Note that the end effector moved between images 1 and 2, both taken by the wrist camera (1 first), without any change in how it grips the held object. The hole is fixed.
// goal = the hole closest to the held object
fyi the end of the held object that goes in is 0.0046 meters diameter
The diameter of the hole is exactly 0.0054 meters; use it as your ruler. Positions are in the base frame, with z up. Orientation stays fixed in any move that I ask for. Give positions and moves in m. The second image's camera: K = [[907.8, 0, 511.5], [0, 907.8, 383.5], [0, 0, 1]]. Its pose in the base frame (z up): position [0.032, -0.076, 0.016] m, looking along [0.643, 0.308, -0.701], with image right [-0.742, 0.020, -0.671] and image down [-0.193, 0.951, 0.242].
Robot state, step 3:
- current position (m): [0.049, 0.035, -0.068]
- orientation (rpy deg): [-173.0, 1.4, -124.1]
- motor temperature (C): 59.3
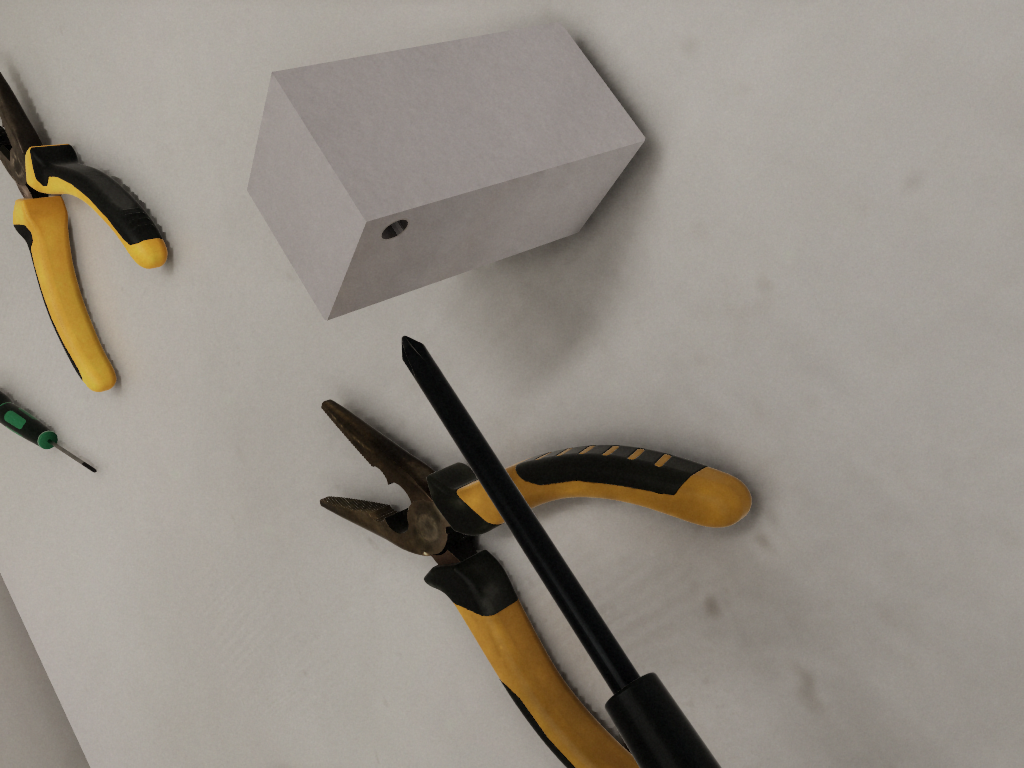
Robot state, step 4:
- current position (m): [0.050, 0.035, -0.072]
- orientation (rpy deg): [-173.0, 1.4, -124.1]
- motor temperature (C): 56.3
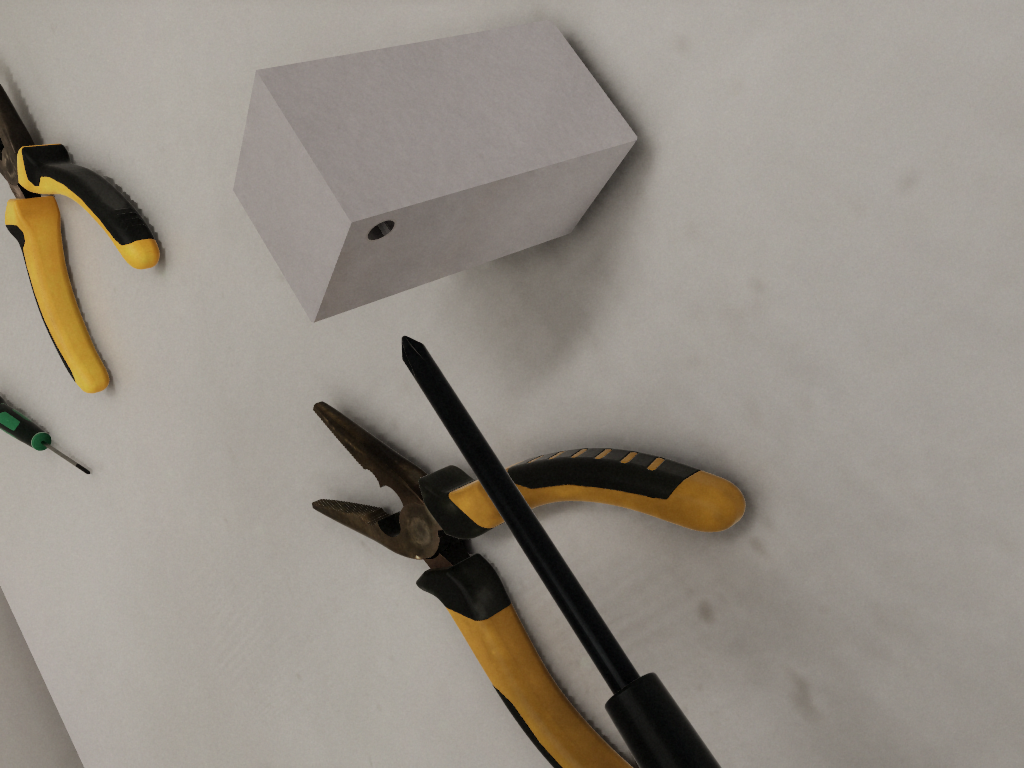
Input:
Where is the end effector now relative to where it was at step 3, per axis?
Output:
[0.001, 0.000, -0.004]

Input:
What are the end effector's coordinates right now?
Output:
[0.050, 0.035, -0.072]
